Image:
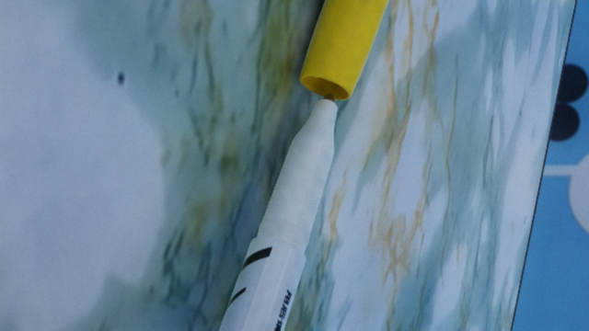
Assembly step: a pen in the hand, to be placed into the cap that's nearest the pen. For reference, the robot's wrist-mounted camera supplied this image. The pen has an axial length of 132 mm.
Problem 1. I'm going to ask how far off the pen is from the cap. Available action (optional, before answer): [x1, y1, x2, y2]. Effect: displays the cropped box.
[220, 40, 430, 250]
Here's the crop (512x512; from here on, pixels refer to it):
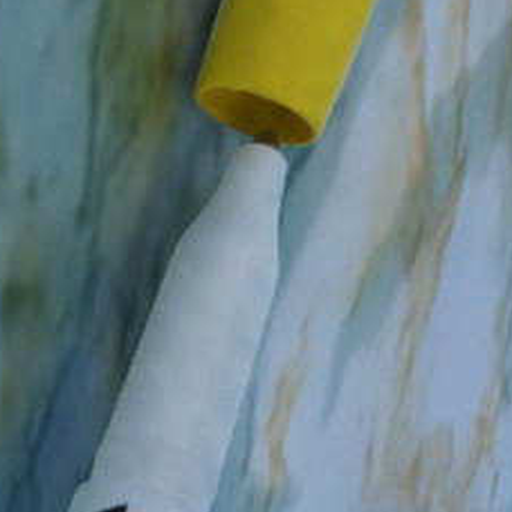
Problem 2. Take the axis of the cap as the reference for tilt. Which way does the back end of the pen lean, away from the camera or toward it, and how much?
Toward the camera, 11 degrees.
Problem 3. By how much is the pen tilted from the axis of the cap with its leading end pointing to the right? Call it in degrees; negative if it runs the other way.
-1
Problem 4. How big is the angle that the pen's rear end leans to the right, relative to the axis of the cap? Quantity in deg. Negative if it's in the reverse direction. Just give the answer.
1
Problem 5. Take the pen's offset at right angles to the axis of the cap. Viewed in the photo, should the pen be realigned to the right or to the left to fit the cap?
Left
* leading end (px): (271, 131)
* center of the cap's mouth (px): (255, 116)
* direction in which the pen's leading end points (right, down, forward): [0.30, -0.86, 0.41]
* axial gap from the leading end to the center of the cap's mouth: 1 mm
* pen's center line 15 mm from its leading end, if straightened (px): (207, 305)
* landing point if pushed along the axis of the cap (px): (273, 124)
